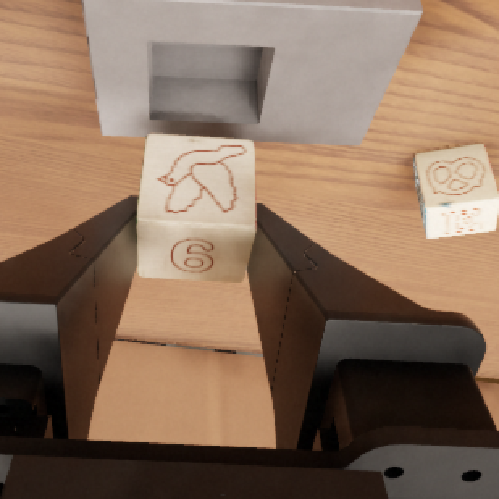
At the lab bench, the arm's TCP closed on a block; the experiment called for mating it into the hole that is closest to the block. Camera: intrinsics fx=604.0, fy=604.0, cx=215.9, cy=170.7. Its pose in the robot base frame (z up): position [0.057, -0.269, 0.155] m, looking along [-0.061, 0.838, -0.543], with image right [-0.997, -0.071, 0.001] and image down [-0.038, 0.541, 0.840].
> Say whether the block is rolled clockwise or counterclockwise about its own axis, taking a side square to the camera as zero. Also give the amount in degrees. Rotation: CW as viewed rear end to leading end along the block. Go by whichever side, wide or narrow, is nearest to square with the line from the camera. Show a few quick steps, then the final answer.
Across its leading end, its midline runs from [146, 164] to [248, 170]
Square to the camera, that would run from [146, 164] to [248, 169]
So it's rolled about 1° clockwise
Answer: Clockwise, 1°

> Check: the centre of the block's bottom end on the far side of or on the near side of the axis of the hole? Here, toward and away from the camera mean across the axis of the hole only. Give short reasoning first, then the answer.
Leading end at [197, 167], hole at [207, 86]
Gap along the axis ≈ 16.5 mm
Pushed straight in, it lands at [198, 123]
Its miss has a component of 37.0 px to the far side
Scale that way ≈ 2.12 px/mm
Offset = 37.0 / 2.12 = 17.5 mm
Answer: Far side

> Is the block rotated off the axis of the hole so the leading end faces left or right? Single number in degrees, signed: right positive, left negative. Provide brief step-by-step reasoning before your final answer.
Leading end at [197, 167]
20 mm back along its center line: [194, 224]
If it were straight, that would be at [196, 227]
The difference has a component of 1.7 px left
At about 3.61 px/mm, that's 1.7 / 3.61 = 0.5 mm
Its rear end leans asin(0.5 / 20) = 1° that way, so its leading end points right
Answer: 1

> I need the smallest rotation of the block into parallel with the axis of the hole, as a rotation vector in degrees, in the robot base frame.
[-5, -2, 0]

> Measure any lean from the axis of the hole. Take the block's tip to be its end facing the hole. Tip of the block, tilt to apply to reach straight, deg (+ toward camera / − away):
5°

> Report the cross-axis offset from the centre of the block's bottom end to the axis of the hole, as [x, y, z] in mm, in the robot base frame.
[-1.8, -17.6, 0.0]
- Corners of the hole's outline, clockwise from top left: [146, 40], [275, 47], [258, 124], [149, 119]
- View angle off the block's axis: 52°
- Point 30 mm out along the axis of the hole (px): [206, 174]
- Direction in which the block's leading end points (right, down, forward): [0.02, -0.79, 0.61]
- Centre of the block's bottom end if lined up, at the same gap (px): [207, 132]
